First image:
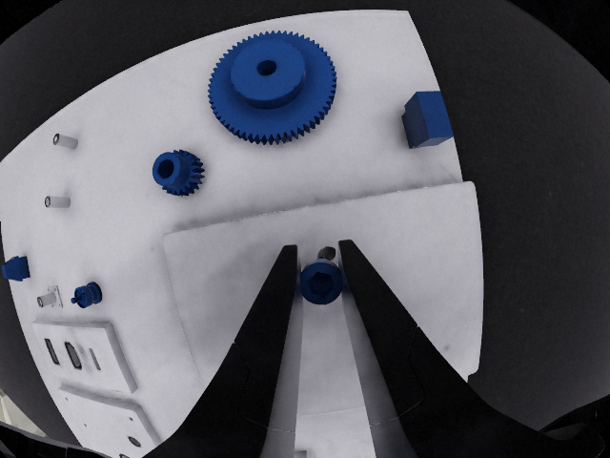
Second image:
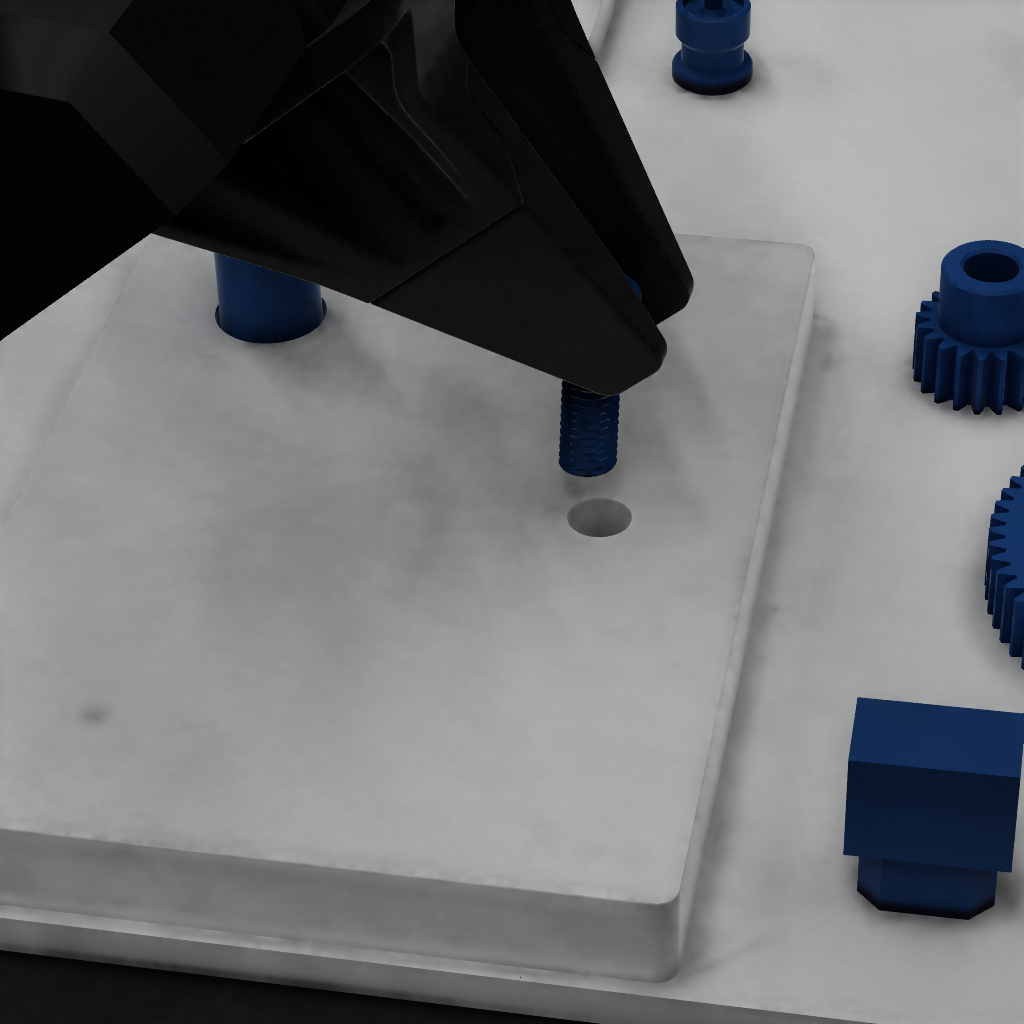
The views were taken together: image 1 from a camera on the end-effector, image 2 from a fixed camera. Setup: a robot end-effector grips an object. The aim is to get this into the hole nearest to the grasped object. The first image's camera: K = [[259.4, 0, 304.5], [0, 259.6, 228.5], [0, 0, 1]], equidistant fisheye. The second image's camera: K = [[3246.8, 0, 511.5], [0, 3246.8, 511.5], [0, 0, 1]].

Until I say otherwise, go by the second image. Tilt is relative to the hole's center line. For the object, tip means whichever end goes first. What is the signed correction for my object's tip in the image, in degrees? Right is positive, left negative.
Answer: 2.6°
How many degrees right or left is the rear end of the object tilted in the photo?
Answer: 2.6° right.
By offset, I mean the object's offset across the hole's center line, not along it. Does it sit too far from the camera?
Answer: Yes.
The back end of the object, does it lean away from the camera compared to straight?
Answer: Yes
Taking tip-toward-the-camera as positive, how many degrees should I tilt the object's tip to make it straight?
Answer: -2.8 degrees
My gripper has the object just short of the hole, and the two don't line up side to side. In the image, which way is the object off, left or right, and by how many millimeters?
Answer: Left, 1.6 mm
